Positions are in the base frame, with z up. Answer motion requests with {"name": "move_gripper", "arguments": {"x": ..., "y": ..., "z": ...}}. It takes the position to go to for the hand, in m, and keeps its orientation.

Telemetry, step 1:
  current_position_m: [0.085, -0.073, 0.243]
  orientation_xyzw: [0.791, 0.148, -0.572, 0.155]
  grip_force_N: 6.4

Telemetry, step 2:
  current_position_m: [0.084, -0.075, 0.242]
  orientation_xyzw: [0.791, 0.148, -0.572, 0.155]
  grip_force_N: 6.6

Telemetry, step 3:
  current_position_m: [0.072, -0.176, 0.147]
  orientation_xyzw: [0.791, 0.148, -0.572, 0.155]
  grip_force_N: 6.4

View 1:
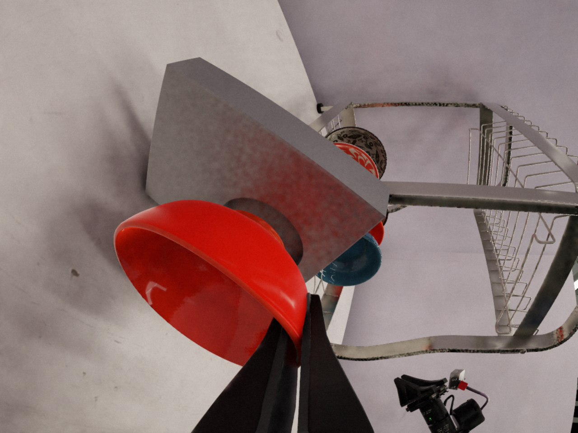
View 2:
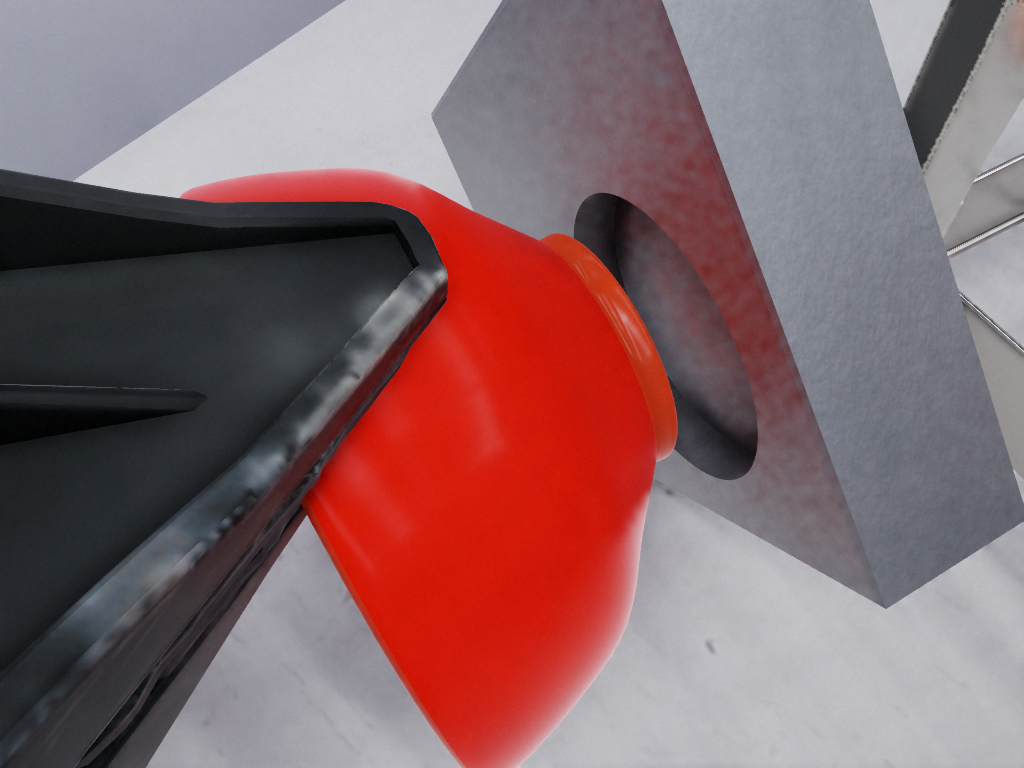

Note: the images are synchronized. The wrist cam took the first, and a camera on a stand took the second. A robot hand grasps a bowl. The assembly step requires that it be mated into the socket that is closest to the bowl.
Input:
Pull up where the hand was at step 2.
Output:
[0.084, -0.075, 0.242]
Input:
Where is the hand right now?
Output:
[0.072, -0.176, 0.147]
